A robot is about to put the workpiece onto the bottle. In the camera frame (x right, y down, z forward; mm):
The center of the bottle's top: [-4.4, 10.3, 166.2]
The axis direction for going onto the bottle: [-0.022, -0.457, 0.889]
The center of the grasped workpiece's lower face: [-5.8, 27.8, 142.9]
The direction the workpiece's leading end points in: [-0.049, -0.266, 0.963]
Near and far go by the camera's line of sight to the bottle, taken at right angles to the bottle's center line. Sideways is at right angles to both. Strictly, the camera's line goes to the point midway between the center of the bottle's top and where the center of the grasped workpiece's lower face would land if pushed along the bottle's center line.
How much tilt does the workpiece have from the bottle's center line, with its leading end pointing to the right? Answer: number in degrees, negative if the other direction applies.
-1

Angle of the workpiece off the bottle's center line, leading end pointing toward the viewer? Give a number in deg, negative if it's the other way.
-12

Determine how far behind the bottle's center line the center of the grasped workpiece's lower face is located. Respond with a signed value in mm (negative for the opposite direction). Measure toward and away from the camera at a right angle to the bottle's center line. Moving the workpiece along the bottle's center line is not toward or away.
5.0

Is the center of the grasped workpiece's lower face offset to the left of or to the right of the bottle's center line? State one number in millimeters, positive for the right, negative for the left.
-1.9
